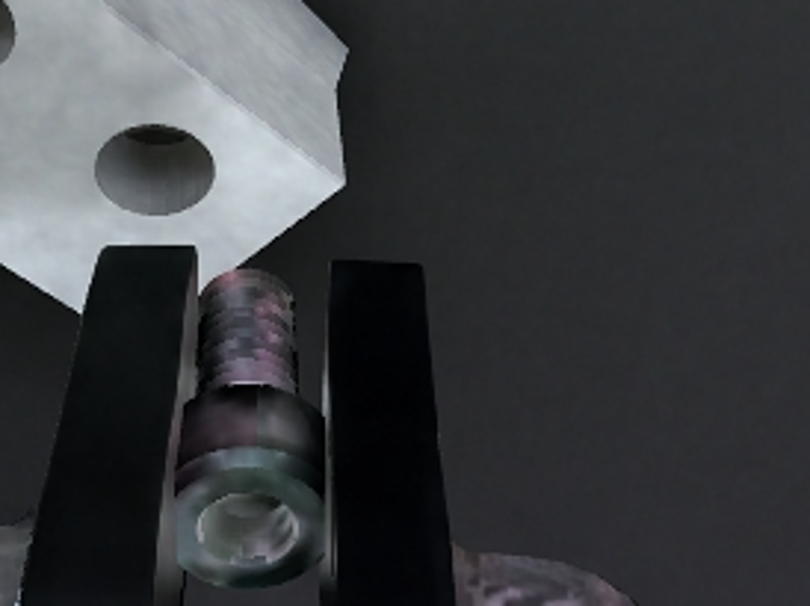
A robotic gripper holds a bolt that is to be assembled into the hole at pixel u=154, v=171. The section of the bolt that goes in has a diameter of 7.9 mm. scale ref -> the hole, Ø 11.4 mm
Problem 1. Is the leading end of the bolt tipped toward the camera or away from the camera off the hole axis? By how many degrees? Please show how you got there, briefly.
If it were straight, the bolt would be seen about 46° from end-on
It's seen about 38° from end-on
Its rear end leans 46 - 38 = 8° toward the camera, so its leading end points away from the camera
Answer: 8° away
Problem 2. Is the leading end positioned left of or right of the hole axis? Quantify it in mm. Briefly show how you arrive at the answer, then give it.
Leading end at [246, 307], hole at [154, 171]
Gap along the axis ≈ 21.8 mm
Pushed straight in, it lands at [242, 136]
Its miss has a component of 86.9 px right
Scale that way ≈ 10.61 px/mm
Offset = 86.9 / 10.61 = 8.2 mm
Answer: 8.2 mm right
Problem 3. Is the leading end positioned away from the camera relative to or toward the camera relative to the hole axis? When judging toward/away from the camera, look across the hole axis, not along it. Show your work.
Leading end at [246, 307], hole at [154, 171]
Gap along the axis ≈ 21.8 mm
Pushed straight in, it lands at [242, 136]
Its miss has a component of 36.2 px toward the camera
Scale that way ≈ 8.12 px/mm
Offset = 36.2 / 8.12 = 4.5 mm
Answer: toward
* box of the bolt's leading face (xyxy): [197, 268, 294, 346]
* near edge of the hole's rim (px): [154, 124]
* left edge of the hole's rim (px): [93, 170]
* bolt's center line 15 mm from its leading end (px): [246, 439]
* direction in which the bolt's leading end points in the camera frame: [-0.01, -0.46, 0.89]
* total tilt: 8°
